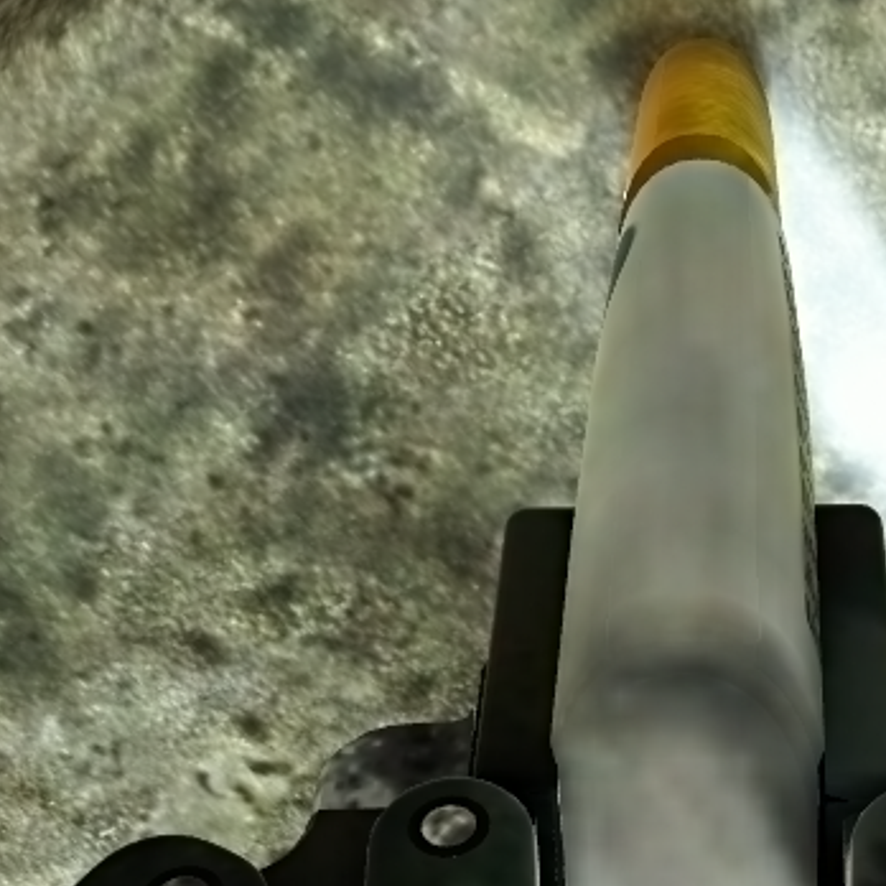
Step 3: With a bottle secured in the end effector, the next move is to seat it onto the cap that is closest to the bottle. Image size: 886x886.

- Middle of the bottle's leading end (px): (703, 315)

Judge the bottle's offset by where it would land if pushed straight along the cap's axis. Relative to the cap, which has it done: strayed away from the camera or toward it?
toward

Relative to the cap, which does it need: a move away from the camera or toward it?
away
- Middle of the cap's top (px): (701, 281)
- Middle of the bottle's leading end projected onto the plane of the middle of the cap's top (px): (705, 250)
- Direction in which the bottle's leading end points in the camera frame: [0.06, -0.53, 0.85]

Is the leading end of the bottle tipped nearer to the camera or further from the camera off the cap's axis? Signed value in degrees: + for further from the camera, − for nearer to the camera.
-1
